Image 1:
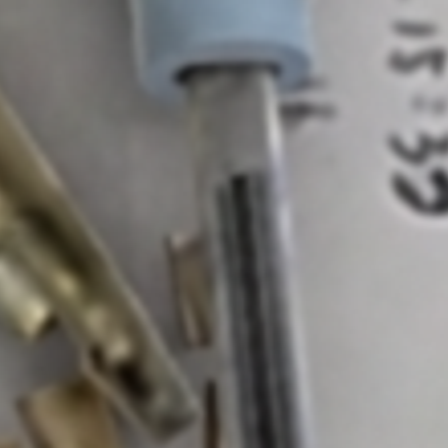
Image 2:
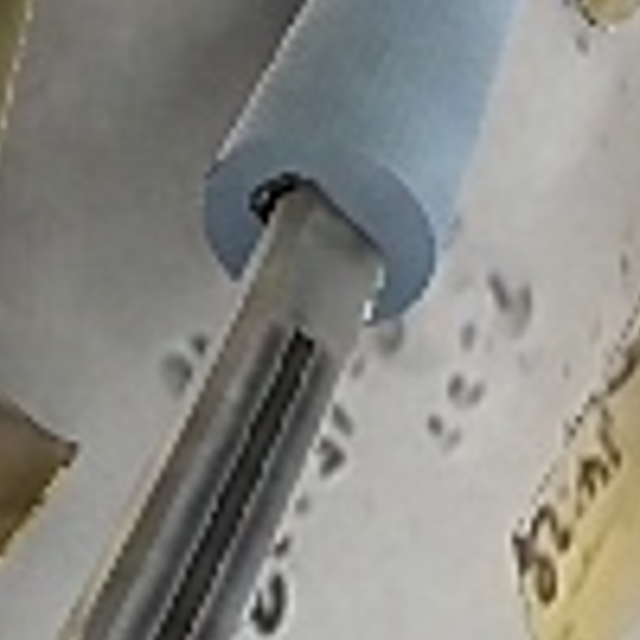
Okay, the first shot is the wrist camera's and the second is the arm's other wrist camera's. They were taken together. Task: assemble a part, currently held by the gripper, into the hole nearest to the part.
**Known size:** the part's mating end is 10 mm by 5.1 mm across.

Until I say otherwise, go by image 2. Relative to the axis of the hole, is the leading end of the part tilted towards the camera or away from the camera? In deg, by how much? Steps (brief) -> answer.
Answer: Leading end at (333, 234)
30 mm back along its center line: (202, 526)
If it were straight, that would be at (205, 524)
The difference has a component of 3.7 px away from the camera
At about 8.5 px/mm, that's 3.7 / 8.5 = 0.4 mm
Its back end leans asin(0.4 / 30) = 1° that way, so its leading end points towards the camera
=> 1 degree towards
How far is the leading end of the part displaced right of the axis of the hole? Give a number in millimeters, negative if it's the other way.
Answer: 1.1
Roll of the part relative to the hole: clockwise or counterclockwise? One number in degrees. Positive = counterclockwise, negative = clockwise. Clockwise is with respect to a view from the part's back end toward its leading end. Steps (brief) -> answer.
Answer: Across its leading end, its midline runs from (288, 193) to (376, 275)
Matched to the hole, that would run from (297, 189) to (367, 279)
So it's rolled about 11° counterclockwise
=> 11
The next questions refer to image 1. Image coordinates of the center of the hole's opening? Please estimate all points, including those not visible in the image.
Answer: (226, 73)
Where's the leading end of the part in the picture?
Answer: (228, 74)
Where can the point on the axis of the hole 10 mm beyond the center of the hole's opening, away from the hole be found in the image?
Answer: (235, 153)
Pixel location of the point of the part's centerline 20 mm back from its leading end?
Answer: (246, 239)
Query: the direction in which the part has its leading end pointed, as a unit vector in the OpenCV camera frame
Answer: [-0.09, -0.99, 0.08]
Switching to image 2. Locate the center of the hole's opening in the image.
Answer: (316, 237)
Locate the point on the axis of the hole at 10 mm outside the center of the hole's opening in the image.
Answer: (280, 319)
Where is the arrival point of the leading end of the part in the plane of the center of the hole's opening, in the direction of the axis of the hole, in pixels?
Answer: (336, 227)
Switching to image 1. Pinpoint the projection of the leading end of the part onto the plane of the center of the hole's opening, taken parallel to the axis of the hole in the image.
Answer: (227, 66)
